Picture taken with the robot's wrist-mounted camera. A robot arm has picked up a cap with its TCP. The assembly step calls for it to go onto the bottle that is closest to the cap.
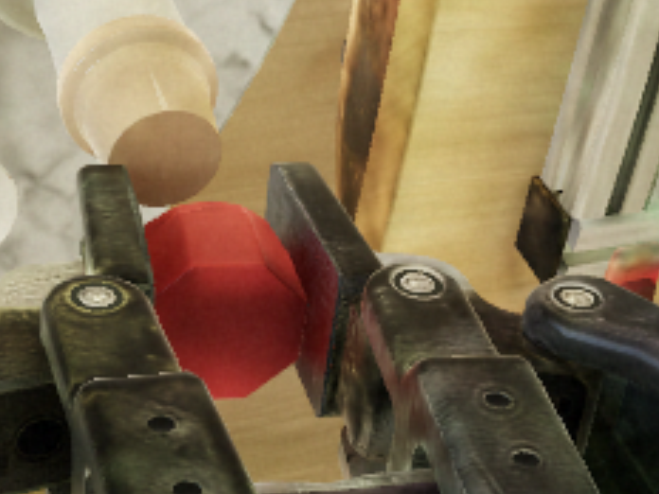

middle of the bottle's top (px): (165, 160)
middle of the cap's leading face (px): (202, 271)
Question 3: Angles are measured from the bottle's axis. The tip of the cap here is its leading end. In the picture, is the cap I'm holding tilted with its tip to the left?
No
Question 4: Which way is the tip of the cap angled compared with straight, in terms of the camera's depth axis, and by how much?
Away from the camera, 6°
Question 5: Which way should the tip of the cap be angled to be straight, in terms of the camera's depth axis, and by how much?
Toward the camera, 6°
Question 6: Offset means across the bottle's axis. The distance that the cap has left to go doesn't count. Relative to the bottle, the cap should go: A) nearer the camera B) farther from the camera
A
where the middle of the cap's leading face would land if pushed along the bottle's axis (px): (175, 203)
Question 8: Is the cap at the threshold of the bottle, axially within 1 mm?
no
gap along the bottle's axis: 16.5 mm
